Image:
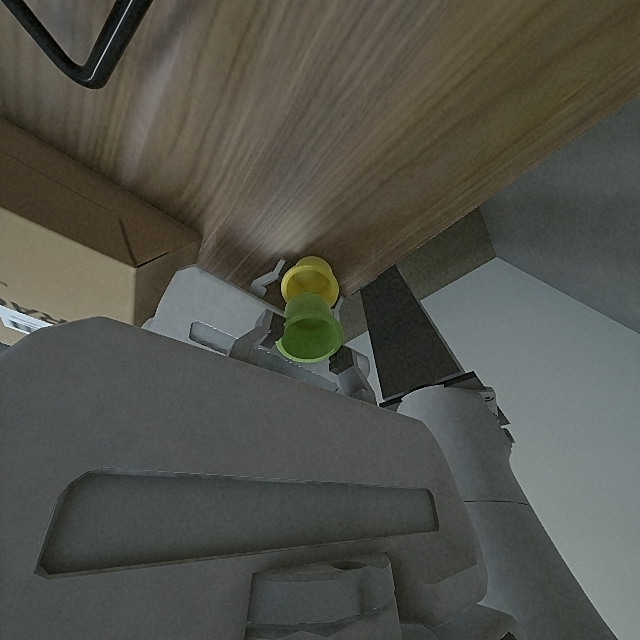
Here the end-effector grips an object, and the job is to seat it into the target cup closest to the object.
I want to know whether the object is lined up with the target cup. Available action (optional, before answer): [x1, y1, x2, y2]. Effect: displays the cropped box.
[240, 240, 370, 370]
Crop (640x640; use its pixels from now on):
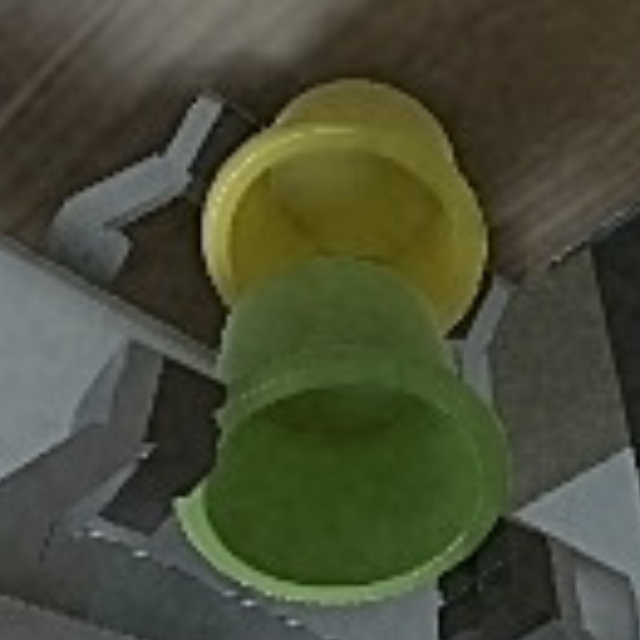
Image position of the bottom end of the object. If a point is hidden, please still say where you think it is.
(332, 351)
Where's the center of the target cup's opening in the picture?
(342, 256)
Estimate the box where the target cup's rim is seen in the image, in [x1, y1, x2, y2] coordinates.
[227, 147, 457, 349]
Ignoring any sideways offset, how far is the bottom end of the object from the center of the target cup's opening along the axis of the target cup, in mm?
21.2 mm
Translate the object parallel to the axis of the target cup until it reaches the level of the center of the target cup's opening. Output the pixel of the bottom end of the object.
(343, 287)
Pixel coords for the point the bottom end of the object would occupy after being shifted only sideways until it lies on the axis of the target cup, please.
(331, 318)
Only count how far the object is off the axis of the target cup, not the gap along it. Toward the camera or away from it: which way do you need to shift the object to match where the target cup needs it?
Toward
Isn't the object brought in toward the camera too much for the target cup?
No
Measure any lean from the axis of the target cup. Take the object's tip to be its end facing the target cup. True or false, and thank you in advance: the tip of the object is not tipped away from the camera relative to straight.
False
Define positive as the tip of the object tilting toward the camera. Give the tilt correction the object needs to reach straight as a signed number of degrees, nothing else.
3
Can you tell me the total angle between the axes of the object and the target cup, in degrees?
9°
